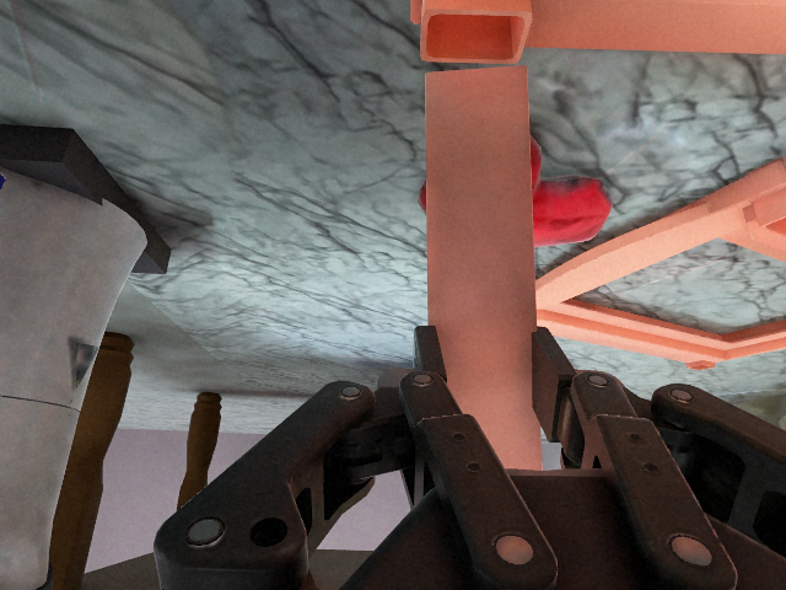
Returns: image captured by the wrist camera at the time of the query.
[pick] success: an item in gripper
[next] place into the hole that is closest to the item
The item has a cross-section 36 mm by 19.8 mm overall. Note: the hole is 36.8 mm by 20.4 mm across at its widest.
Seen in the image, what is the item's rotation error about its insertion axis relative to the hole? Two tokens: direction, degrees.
anticlockwise 7
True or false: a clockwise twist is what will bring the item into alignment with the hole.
True
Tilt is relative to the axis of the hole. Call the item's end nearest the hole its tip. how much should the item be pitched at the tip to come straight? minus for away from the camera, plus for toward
-15°
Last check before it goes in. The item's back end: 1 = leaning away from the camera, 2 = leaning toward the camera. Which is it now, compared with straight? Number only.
1
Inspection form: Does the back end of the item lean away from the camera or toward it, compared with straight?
The back end leans 15° away from the camera.
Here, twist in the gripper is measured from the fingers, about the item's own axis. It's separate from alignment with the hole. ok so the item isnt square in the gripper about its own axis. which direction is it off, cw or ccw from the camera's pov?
ccw
